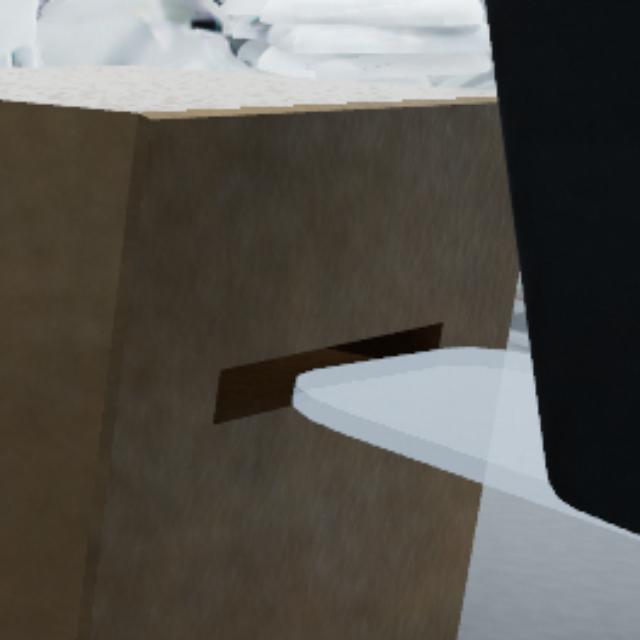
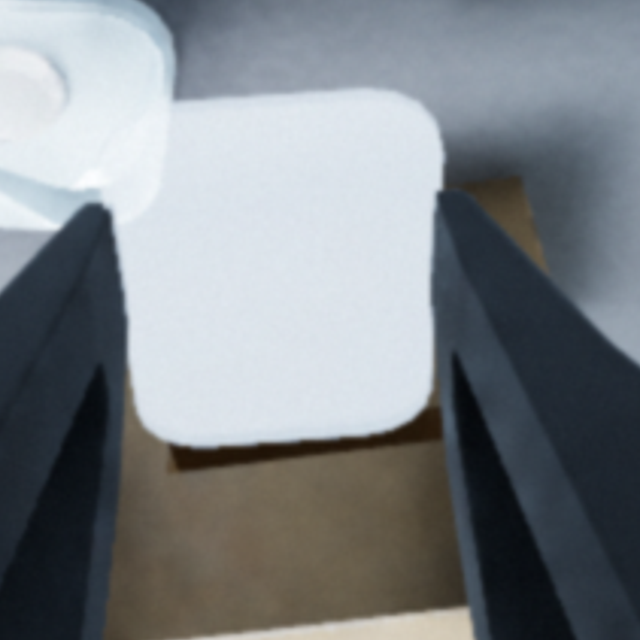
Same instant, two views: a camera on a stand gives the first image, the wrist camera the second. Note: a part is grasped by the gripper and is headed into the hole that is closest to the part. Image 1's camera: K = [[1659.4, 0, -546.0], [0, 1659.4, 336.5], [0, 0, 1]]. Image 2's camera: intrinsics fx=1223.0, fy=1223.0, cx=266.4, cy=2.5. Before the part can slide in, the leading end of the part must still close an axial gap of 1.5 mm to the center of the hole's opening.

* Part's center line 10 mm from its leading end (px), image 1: [513, 411]
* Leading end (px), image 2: [286, 435]
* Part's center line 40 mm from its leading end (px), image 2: [271, 160]
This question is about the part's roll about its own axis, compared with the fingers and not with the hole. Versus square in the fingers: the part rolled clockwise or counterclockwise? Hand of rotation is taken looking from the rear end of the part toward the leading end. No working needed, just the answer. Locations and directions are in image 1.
Counterclockwise
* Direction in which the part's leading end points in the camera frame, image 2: [0.04, 0.82, 0.57]
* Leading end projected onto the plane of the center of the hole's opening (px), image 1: [358, 364]
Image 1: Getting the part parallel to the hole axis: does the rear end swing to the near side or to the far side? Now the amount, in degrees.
Far side, 4.4°
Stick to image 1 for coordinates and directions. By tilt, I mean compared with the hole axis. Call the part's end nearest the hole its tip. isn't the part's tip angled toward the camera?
no
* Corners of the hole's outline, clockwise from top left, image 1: [220, 370], [443, 322], [435, 369], [212, 425]
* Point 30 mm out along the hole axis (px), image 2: [282, 270]
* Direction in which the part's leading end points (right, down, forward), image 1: [-0.50, -0.29, 0.82]
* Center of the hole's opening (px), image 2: [317, 438]
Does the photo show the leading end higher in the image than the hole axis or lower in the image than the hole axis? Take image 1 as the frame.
Higher
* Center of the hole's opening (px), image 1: [336, 369]
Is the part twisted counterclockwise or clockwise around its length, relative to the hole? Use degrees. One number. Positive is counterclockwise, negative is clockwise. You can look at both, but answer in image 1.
0.5
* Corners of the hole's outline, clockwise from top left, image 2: [167, 440], [466, 403], [473, 435], [167, 473]
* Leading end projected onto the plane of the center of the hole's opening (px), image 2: [288, 442]
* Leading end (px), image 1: [378, 368]
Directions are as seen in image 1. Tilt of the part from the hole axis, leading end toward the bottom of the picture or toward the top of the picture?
Up
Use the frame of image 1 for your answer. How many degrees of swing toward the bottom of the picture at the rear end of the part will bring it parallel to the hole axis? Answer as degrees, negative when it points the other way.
-6.3
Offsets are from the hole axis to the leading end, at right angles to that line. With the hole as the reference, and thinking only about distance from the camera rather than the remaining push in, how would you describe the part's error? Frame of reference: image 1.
Further from the camera than the target
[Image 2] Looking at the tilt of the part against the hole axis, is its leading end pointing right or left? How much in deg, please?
Left, 6.2°
